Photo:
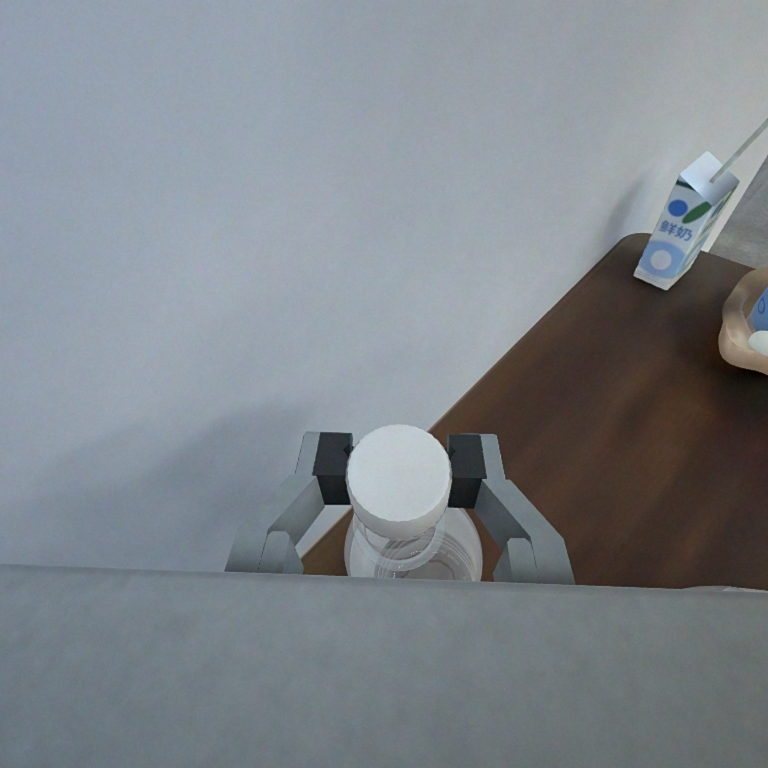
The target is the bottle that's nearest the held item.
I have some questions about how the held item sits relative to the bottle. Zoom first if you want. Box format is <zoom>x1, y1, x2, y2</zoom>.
<zoom>330, 400, 550, 620</zoom>
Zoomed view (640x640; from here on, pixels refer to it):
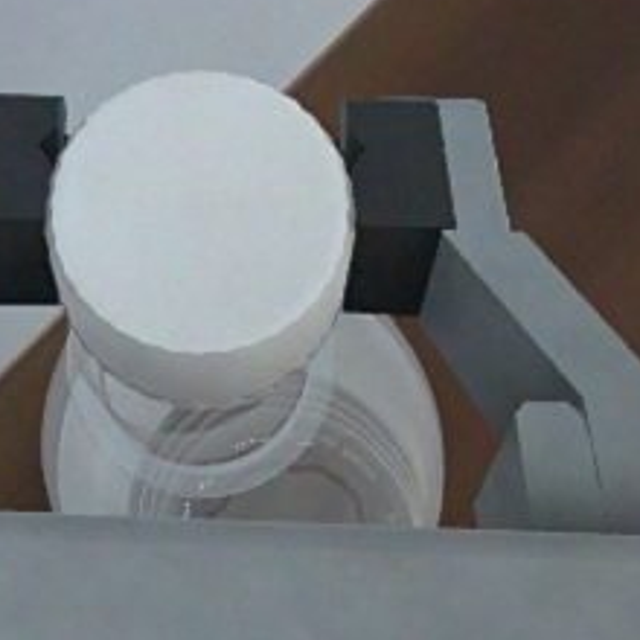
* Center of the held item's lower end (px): [201, 264]
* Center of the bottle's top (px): [198, 346]
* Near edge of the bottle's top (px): [250, 482]
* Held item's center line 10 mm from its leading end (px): [200, 231]
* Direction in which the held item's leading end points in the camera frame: [0.05, 0.56, 0.83]
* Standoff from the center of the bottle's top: 18.3 mm
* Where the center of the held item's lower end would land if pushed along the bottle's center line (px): [219, 314]

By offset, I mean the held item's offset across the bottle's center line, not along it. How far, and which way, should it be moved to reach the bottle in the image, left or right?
3.7 mm left

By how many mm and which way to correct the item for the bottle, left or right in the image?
3.7 mm left

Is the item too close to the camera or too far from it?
Too far

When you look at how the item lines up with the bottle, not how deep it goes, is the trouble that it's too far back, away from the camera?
Yes
